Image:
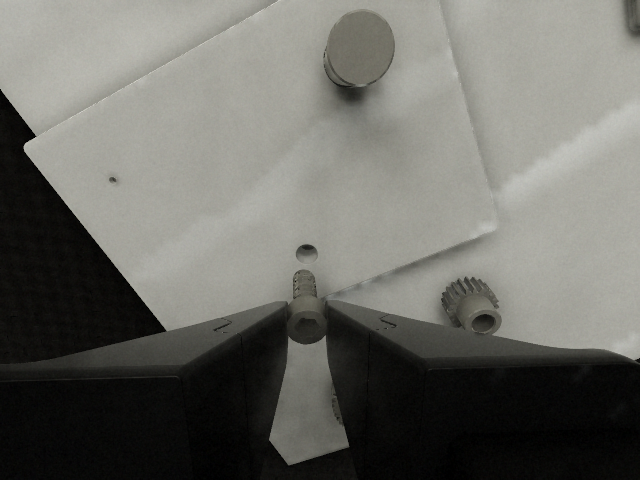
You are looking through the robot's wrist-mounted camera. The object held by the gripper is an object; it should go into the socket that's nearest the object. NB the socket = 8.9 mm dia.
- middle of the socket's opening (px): x=306, y=254
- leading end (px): x=303, y=278
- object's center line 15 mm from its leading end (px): x=305, y=302
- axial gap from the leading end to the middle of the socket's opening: 16.6 mm
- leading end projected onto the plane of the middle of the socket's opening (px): x=305, y=258
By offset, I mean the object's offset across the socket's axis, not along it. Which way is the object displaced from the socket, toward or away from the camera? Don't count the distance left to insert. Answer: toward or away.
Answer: away
